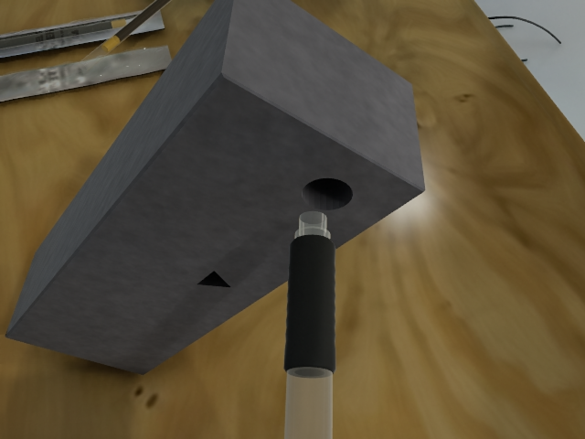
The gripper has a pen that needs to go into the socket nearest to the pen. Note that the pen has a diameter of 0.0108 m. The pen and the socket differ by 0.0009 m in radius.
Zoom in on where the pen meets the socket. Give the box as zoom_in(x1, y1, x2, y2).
zoom_in(150, 90, 420, 360)
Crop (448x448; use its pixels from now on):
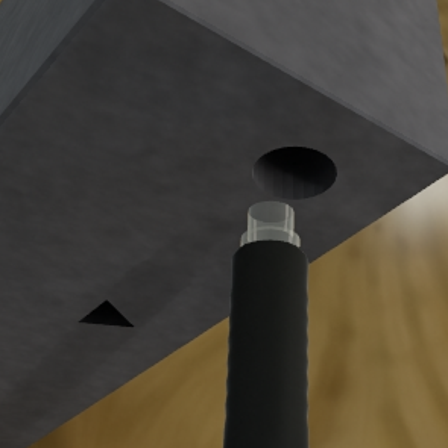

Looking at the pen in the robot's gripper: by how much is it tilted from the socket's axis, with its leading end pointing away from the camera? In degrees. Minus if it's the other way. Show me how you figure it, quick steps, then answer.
Leading end at [270, 212]
30 mm back along its center line: [266, 414]
If it were straight, that would be at [266, 402]
The difference has a component of 13.8 px farther from the camera
At about 3.33 px/mm, that's 13.8 / 3.33 = 4.1 mm
Its tail end leans asin(4.1 / 30) = 8° that way, so its leading end points closer to the camera
=> -8

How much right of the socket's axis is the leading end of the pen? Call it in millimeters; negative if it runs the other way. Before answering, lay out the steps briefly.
Leading end at [270, 212], socket at [294, 173]
Gap along the axis ≈ 7.7 mm
Pushed straight in, it lands at [271, 170]
Its miss has a component of 22.6 px left
Scale that way ≈ 6.68 px/mm
Offset = 22.6 / 6.68 = 3.4 mm
=> -3.4

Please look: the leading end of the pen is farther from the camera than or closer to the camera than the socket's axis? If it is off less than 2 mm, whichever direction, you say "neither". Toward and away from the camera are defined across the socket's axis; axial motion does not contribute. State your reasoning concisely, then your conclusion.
Leading end at [270, 212], socket at [294, 173]
Gap along the axis ≈ 7.7 mm
Pushed straight in, it lands at [271, 170]
Its miss has a component of 3.0 px closer to the camera
Scale that way ≈ 4.18 px/mm
Offset = 3.0 / 4.18 = 0.7 mm
=> neither
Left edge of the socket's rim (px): [251, 173]
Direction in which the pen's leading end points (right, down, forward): [0.04, -0.88, 0.47]
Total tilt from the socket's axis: 8°
